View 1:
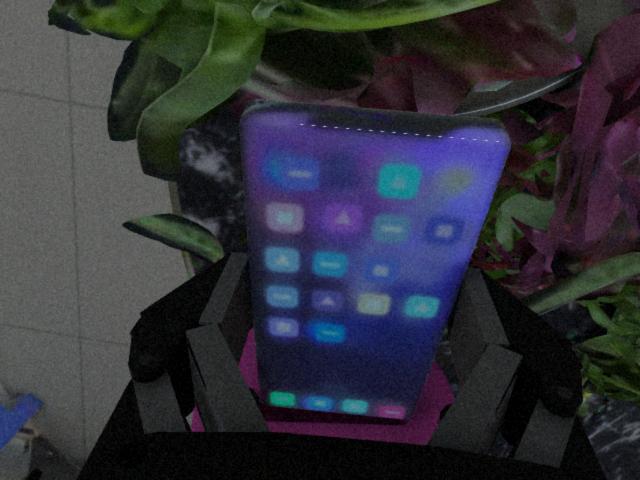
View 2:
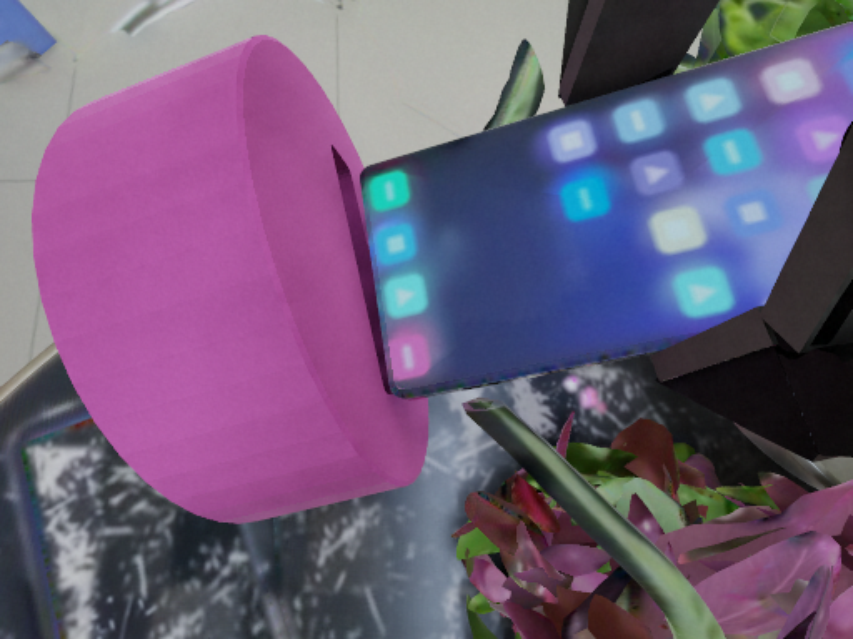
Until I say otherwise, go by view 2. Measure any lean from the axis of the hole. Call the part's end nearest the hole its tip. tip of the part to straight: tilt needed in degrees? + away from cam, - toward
-3°
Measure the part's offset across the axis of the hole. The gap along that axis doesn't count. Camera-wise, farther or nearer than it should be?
Nearer
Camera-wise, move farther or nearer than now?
Farther
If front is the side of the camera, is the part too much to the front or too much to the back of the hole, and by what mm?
Too much to the front, 2 mm.
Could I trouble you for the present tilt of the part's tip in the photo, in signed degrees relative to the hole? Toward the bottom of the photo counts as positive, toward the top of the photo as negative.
-3°
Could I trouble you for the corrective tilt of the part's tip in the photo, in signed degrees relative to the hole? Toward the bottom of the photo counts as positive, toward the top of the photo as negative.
+3°
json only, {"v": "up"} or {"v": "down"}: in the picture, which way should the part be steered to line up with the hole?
{"v": "up"}
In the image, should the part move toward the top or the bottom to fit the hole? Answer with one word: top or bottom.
top
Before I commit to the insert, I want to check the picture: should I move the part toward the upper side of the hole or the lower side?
Move it toward the upper side in the picture.
